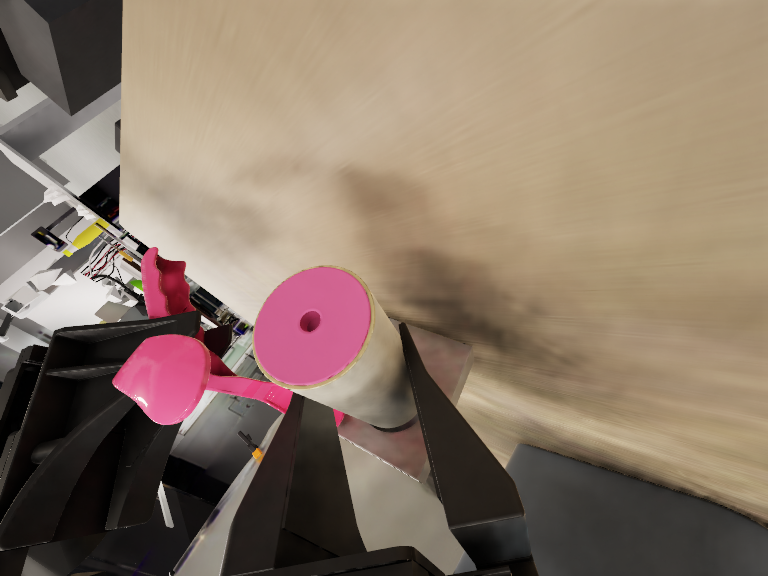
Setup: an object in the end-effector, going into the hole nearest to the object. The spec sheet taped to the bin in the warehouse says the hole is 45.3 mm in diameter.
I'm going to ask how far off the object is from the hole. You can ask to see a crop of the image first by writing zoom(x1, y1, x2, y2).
zoom(260, 190, 510, 440)
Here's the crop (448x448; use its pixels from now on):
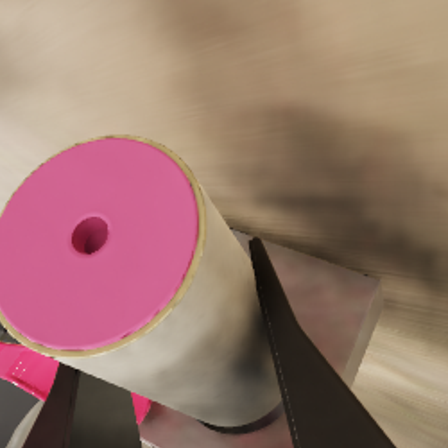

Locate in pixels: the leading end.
[230, 354]

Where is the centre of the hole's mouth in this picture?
[237, 366]

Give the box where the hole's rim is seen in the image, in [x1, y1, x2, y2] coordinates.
[176, 305, 301, 434]

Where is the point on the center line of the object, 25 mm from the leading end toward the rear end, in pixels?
[208, 335]

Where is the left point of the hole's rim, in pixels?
[176, 371]

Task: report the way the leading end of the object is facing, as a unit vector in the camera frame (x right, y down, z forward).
[0.27, 0.46, 0.85]

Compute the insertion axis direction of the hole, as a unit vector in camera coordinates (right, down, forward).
[0.25, 0.55, 0.79]

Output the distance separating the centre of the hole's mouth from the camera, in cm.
22.8 cm

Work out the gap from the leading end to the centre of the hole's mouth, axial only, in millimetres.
24.2 mm

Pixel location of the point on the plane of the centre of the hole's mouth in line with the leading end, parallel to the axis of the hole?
[247, 376]

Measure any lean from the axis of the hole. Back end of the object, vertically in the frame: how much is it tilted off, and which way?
6°, down

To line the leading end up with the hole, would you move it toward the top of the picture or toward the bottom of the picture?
Up

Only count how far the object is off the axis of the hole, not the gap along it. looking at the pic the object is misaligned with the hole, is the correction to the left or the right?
to the left
